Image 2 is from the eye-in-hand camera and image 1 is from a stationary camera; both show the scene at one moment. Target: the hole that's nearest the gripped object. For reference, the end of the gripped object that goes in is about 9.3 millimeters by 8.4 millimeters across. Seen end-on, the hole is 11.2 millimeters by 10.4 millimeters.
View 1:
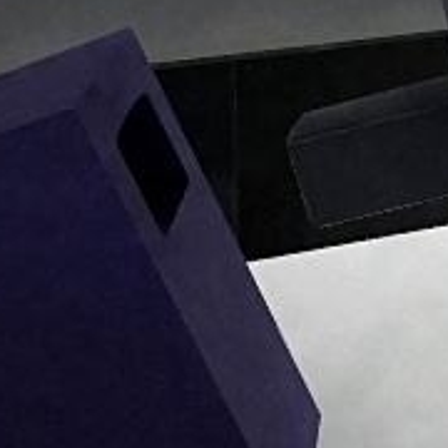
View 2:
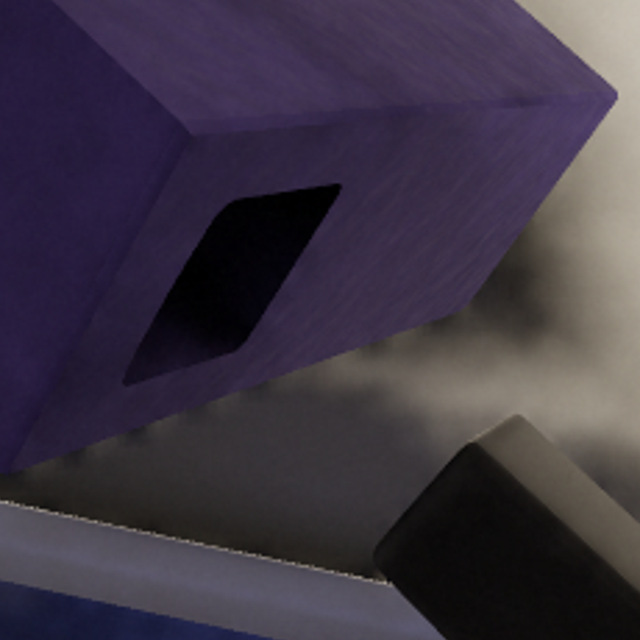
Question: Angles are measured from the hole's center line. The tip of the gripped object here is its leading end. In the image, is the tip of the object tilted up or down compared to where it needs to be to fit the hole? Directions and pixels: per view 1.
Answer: up

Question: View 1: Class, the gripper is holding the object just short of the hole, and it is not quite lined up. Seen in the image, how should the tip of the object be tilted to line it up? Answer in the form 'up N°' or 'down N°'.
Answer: down 5°

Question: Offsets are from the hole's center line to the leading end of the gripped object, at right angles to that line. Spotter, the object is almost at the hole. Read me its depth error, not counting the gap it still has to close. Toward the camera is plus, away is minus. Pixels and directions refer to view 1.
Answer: +0.8 mm

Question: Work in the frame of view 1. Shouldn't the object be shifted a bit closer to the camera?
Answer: No

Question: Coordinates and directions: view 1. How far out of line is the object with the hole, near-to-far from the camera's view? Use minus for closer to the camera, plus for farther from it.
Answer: -0.8 mm

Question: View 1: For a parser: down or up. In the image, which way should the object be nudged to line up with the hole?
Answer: up

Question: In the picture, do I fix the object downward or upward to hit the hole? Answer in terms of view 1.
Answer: Fix it upward in the picture.

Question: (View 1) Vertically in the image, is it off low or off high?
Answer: Low
